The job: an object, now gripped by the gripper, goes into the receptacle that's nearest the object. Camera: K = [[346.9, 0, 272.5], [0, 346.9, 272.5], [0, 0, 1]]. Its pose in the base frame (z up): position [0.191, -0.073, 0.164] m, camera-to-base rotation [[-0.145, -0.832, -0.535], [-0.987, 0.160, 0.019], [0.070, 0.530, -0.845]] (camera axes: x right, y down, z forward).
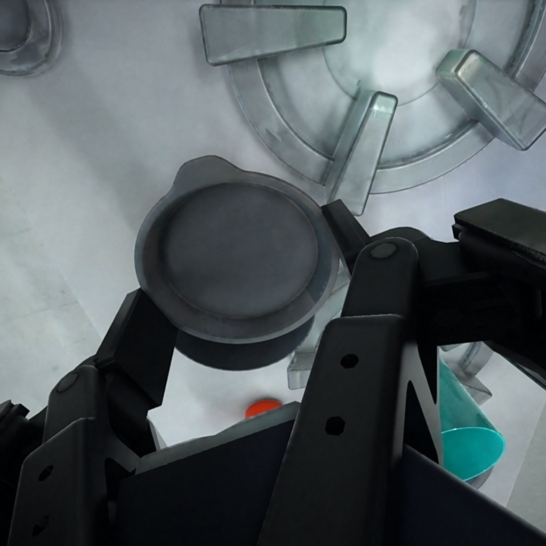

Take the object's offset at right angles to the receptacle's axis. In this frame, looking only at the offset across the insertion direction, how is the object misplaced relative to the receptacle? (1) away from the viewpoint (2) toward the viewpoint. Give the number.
2
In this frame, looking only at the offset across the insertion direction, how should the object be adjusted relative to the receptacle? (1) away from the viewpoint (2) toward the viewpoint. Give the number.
1
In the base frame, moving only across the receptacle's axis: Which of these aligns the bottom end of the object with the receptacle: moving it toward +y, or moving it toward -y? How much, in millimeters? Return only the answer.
+y, 6 mm
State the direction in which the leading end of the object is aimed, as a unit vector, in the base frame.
[0.04, 0.00, -1.00]
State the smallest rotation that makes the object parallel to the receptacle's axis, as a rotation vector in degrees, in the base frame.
[0, 2, 0]
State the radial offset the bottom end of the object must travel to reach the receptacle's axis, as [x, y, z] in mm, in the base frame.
[-28.4, 6.3, 0.0]
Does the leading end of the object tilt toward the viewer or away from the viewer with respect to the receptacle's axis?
Toward
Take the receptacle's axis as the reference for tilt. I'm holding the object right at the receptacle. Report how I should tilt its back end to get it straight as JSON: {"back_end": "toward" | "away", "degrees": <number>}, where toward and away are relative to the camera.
{"back_end": "toward", "degrees": 2}
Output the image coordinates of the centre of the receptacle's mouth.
(238, 316)
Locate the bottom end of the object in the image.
(239, 257)
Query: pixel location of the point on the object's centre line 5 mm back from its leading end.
(239, 264)
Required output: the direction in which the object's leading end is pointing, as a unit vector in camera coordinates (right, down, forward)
[-0.08, -0.56, 0.82]
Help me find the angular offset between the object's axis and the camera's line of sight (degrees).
31 degrees
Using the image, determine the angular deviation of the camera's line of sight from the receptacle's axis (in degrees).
39 degrees
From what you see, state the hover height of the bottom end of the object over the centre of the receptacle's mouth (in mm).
3 mm
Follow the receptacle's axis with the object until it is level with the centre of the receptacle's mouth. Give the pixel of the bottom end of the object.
(239, 252)
